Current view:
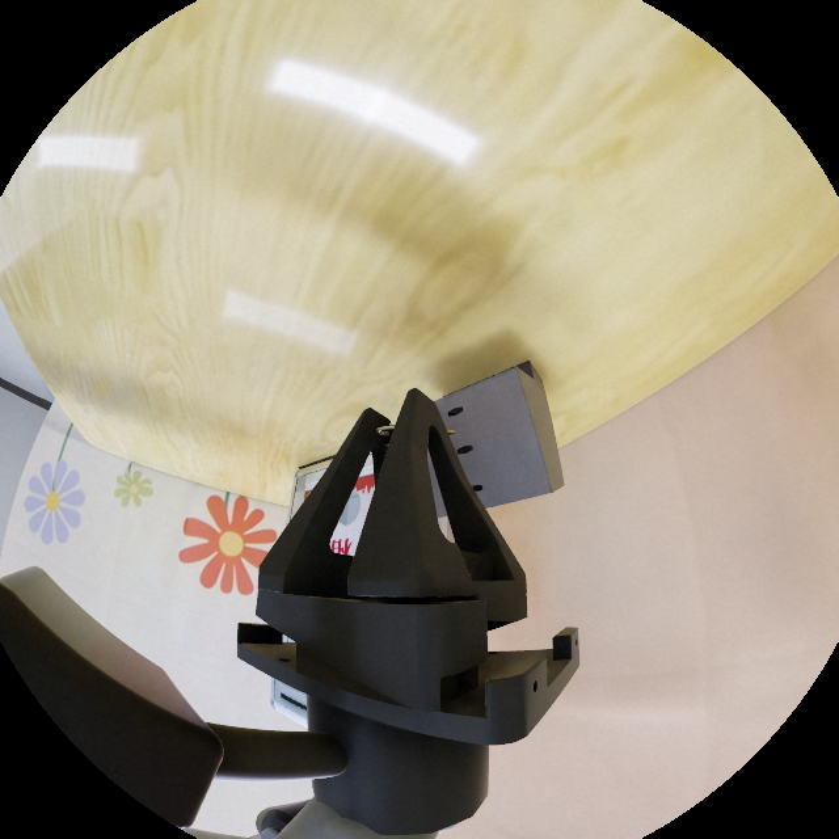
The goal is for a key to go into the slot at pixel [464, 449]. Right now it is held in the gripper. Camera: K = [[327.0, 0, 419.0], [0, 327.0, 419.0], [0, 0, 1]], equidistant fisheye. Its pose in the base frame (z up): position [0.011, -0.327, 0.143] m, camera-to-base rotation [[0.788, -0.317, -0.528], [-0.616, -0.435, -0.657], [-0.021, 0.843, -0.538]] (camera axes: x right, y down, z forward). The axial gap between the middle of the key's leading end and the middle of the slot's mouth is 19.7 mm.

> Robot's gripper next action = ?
Swing the key's rear end 3.1 deg toward the top of the picture, pivoting on its leading end. Shift the key 8.6 mm toward the bottom of the picture and 3.3 mm away from the viewer. Then guide it straight in.

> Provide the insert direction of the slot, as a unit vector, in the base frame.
[0.00, -0.92, -0.38]

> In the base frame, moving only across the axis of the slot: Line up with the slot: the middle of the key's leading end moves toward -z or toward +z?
+z

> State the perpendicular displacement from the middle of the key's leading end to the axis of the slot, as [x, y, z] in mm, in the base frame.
[-5.9, -2.7, 6.5]

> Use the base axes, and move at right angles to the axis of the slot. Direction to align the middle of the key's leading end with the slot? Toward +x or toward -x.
-x

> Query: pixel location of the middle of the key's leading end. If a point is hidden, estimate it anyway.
x=453, y=432

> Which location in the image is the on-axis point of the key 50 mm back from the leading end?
x=387, y=433

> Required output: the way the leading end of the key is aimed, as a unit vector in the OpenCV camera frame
[0.57, 0.03, 0.82]

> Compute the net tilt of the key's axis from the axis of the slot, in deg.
3.2 deg

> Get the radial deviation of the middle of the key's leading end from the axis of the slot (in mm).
9.2 mm
